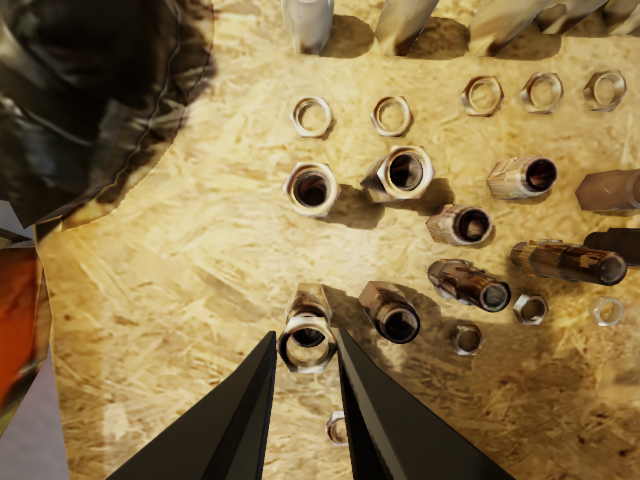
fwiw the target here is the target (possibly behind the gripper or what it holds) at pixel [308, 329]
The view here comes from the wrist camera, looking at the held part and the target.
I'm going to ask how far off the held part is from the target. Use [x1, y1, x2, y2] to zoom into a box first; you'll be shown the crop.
[230, 280, 350, 400]
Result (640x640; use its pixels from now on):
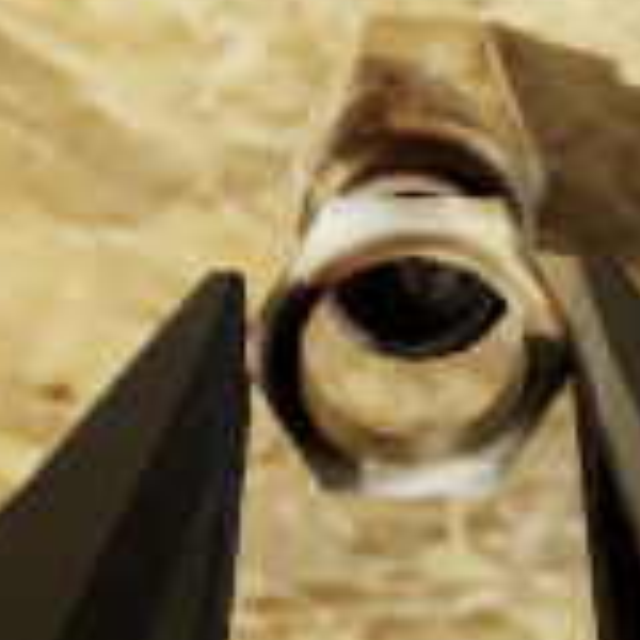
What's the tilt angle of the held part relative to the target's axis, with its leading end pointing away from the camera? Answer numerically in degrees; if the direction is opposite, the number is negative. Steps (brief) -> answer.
If it were straight, the held part would be seen about 29° from end-on
It's seen about 32° from end-on
Its back end leans 32 - 29 = 3° farther from the camera, so its leading end points closer to the camera
Answer: -3
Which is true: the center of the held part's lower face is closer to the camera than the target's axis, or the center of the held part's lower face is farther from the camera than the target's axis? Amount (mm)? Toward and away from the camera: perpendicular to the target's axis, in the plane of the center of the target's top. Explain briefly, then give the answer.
Leading end at [412, 334], target at [417, 262]
Gap along the axis ≈ 16.4 mm
Pushed straight on, it lands at [415, 246]
Its miss has a component of 15.4 px closer to the camera
Scale that way ≈ 9.56 px/mm
Offset = 15.4 / 9.56 = 1.6 mm
Answer: Closer, 1.6 mm
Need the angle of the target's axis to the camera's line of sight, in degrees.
27 degrees
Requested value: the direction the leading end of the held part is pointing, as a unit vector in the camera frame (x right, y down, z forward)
[-0.05, -0.14, 0.99]
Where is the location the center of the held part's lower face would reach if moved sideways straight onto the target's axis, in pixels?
[414, 352]
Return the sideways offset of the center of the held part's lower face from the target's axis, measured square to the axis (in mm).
1.6 mm
